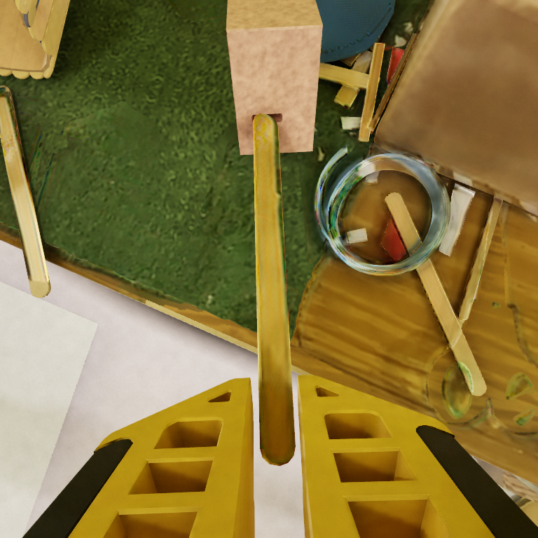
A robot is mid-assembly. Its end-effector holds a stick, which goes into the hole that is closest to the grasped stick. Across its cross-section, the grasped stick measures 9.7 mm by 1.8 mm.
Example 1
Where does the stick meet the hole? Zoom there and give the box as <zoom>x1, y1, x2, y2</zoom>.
<zoom>200, 90, 310, 200</zoom>
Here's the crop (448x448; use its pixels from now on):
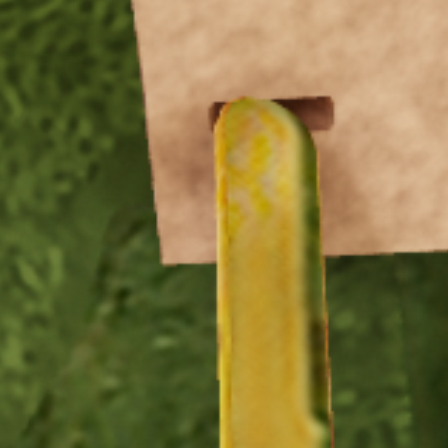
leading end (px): [265, 103]
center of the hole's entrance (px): [271, 116]
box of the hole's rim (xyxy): [208, 96, 334, 136]
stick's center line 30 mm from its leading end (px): [275, 381]
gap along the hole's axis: 0 mm
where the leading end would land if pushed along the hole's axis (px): [265, 101]
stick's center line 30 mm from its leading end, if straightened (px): [280, 322]

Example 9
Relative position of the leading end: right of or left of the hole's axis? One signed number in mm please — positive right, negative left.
0

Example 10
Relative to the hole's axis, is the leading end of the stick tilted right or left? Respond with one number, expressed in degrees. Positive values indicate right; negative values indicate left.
1

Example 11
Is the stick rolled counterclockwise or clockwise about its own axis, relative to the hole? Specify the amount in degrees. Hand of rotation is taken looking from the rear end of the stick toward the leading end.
clockwise, 27 degrees

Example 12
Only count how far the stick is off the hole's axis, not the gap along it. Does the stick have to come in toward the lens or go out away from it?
out

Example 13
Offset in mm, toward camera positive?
2 mm

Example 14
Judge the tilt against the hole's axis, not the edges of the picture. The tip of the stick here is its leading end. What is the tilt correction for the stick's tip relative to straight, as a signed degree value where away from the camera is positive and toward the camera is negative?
+13°

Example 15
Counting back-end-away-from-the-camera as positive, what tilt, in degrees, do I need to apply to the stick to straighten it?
-13 degrees
